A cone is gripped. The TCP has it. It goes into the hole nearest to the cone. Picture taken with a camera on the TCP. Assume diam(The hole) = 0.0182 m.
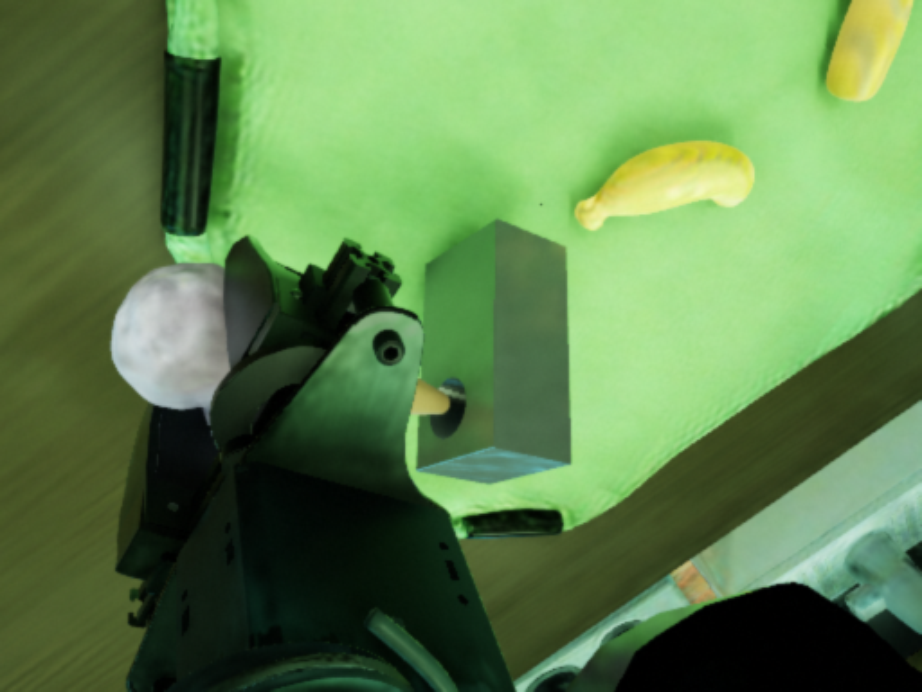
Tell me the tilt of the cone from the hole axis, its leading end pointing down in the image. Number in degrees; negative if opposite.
+1.3

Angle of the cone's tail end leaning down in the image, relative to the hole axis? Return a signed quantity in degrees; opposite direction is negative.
-1.3

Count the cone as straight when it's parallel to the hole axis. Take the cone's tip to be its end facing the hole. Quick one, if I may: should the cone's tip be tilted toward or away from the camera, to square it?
Toward

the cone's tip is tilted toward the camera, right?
no

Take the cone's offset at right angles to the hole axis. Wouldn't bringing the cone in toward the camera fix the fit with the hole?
No

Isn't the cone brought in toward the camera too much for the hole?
Yes

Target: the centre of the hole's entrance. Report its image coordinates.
(447, 407)

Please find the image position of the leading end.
(447, 405)

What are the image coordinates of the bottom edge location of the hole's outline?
(440, 438)

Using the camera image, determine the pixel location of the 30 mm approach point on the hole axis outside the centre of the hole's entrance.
(357, 386)

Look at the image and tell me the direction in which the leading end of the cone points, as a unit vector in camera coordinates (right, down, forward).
[0.78, 0.25, 0.58]

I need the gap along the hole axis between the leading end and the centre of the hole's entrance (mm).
2.5 mm

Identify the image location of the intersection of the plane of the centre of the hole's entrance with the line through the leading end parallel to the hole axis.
(454, 407)

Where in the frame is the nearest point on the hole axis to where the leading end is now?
(440, 406)
